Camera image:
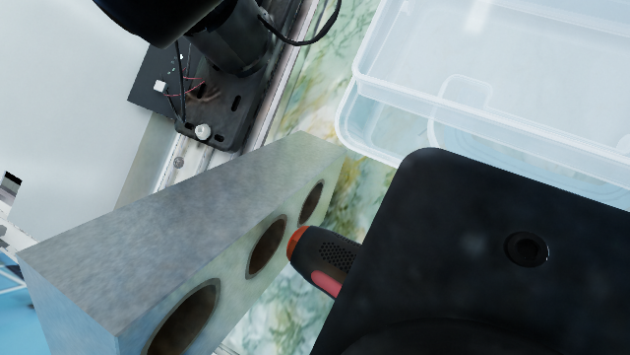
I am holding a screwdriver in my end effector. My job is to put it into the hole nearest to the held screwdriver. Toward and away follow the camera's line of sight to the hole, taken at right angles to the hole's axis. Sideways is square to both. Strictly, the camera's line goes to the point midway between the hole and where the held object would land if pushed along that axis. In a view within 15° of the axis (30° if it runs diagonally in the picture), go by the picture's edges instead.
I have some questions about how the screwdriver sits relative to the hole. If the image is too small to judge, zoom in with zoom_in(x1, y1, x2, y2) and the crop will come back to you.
zoom_in(230, 180, 380, 330)
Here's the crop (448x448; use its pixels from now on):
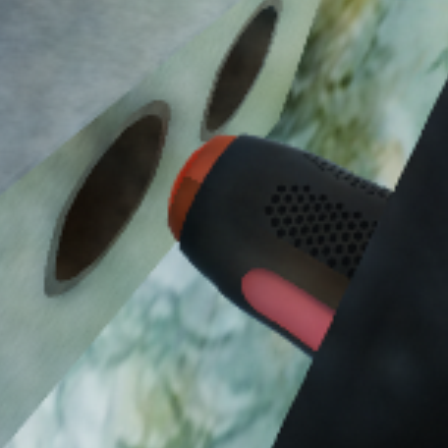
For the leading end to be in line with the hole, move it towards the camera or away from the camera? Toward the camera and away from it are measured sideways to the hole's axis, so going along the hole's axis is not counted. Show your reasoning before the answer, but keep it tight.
Leading end at (183, 174), hole at (111, 196)
Gap along the axis ≈ 5.4 mm
Pushed straight in, it lands at (158, 160)
Its miss has a component of 23.0 px away from the camera
Scale that way ≈ 1.69 px/mm
Offset = 23.0 / 1.69 = 13.6 mm
So: Towards
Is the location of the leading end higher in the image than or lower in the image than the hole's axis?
Higher
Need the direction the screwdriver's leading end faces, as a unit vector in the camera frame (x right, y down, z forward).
[-0.86, -0.42, 0.28]
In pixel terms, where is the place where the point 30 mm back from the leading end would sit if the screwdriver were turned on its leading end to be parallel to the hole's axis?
(333, 257)
